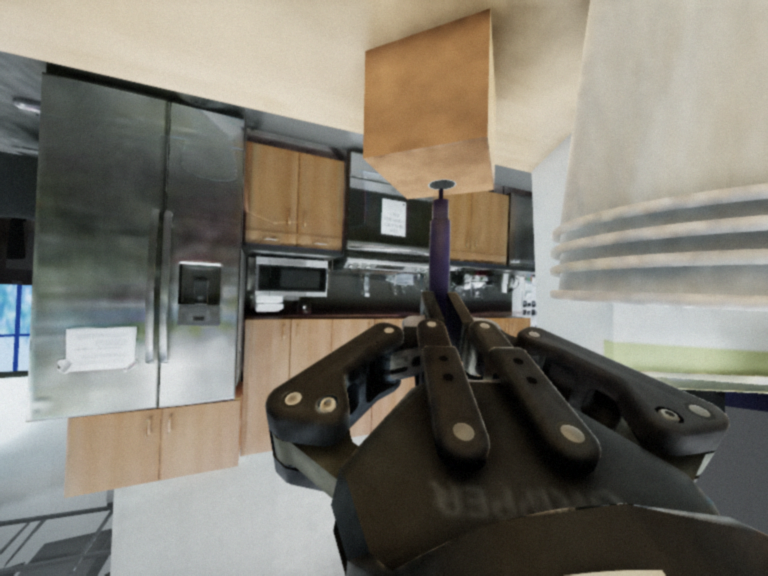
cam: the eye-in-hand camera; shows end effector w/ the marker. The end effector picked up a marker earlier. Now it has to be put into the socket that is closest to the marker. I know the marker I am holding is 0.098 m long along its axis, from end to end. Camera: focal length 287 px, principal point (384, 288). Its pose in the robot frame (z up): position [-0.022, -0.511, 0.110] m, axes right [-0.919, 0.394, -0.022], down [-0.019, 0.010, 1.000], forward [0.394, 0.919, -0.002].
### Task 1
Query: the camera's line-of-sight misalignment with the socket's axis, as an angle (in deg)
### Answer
70
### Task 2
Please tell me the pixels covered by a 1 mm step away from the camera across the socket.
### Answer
0.6
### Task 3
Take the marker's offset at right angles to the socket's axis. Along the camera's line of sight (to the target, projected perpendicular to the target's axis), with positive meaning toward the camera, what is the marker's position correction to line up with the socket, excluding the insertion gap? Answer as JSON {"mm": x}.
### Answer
{"mm": 3.3}
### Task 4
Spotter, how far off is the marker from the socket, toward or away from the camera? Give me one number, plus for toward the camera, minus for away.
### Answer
-3.3 mm
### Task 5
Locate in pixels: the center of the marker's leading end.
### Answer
(441, 188)
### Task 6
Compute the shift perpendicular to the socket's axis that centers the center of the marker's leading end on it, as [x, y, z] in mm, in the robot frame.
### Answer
[-1.2, -3.1, 0.0]
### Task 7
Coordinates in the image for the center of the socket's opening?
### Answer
(442, 184)
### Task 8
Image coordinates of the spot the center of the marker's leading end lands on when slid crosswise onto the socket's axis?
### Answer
(442, 186)
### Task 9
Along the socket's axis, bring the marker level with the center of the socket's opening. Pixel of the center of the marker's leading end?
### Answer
(441, 187)
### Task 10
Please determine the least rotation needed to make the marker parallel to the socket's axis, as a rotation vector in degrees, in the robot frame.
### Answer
[-1, 0, 0]
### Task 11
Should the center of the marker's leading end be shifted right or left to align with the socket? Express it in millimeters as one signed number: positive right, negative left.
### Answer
0.5
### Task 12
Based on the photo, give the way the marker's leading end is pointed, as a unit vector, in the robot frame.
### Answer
[0.00, 0.02, -1.00]
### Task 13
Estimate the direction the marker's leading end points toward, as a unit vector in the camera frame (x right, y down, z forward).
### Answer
[0.03, -1.00, 0.02]
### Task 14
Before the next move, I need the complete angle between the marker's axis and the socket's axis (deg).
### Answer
1
